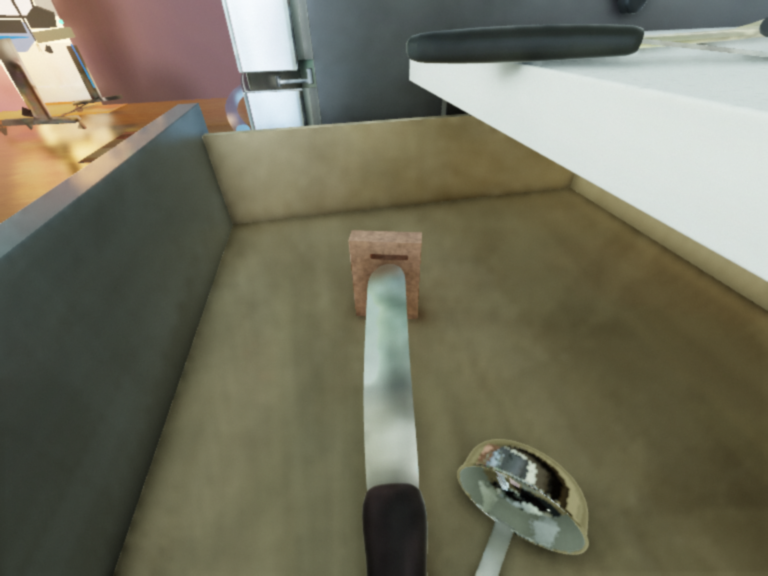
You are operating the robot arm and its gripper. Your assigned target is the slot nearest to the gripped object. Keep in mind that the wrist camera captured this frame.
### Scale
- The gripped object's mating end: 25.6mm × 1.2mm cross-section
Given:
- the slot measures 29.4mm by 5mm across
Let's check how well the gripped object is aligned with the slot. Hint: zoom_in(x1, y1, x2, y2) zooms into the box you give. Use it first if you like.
zoom_in(310, 240, 450, 380)
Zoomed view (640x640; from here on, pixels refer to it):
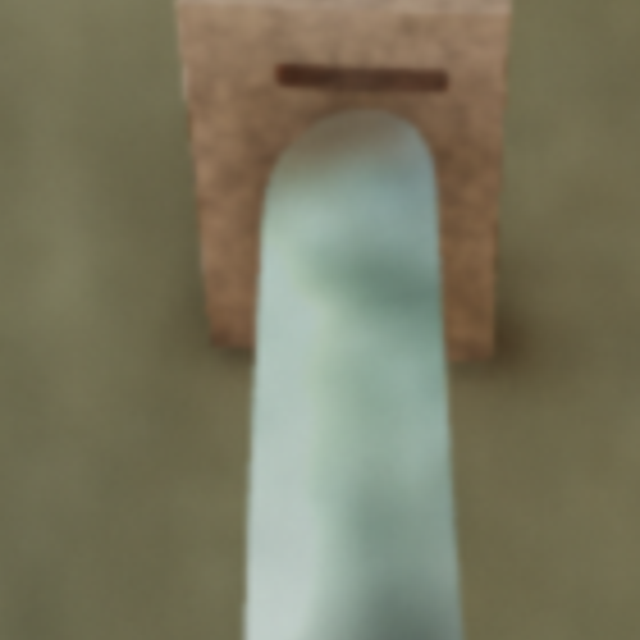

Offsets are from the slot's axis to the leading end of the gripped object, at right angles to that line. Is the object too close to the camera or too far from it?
Too far

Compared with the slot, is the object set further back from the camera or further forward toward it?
Further back

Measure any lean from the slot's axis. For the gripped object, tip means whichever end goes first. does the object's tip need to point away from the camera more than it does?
yes

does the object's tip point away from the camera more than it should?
no

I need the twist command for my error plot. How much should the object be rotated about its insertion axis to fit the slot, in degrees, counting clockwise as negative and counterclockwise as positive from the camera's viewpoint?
-14°

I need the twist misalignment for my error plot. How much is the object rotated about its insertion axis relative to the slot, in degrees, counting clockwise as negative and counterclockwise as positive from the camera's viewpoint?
14°

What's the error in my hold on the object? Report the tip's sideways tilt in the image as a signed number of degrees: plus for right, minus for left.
-7°

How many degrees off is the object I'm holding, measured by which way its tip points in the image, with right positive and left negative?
-7°

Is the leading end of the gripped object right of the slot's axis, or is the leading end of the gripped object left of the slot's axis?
Left

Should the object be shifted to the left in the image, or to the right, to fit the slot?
It should be shifted to the right.

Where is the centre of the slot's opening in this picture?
(361, 79)

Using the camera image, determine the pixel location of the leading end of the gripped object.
(347, 112)

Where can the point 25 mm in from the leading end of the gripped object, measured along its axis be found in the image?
(349, 220)

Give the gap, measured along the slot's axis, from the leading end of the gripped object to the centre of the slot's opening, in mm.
3.2

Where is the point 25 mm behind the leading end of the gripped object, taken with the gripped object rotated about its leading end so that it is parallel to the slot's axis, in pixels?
(331, 204)

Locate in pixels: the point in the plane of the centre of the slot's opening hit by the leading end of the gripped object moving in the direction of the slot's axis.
(349, 101)

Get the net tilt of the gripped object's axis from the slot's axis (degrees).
10
